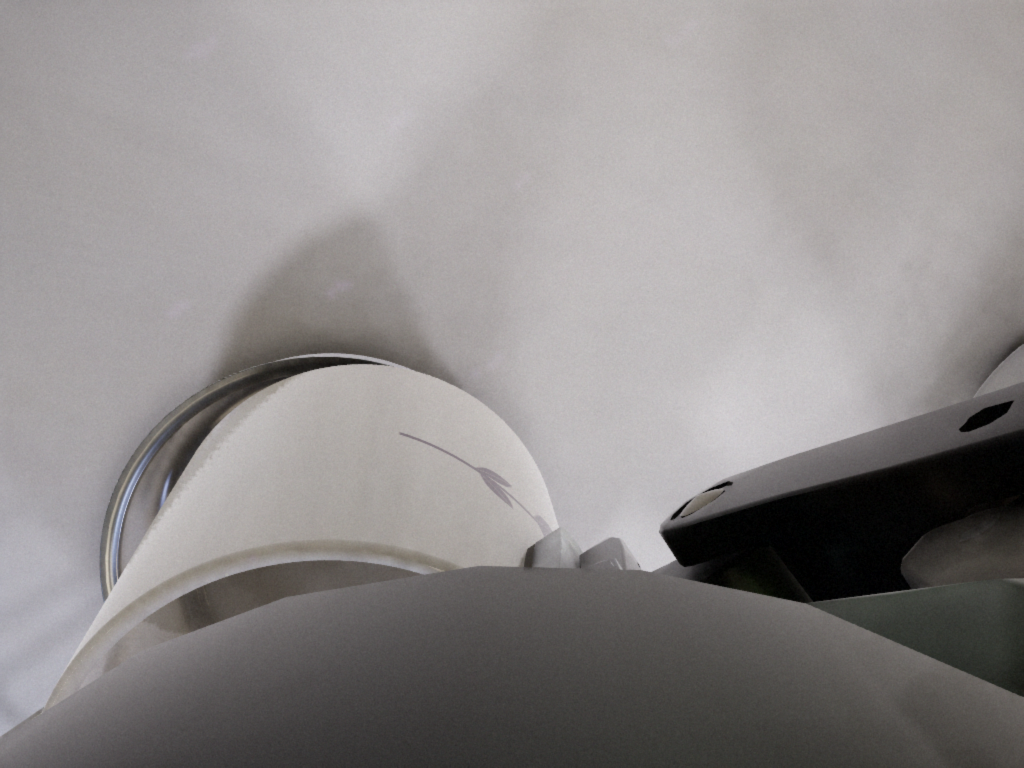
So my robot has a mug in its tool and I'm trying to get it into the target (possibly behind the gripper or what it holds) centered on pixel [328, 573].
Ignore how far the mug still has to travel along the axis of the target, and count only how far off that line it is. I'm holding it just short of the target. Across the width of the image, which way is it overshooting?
To the right.
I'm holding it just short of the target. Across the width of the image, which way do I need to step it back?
To the left.
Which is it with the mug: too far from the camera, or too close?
Too close to the camera, 9.6 mm.
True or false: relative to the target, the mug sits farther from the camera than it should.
False
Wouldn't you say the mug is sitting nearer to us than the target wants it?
Yes
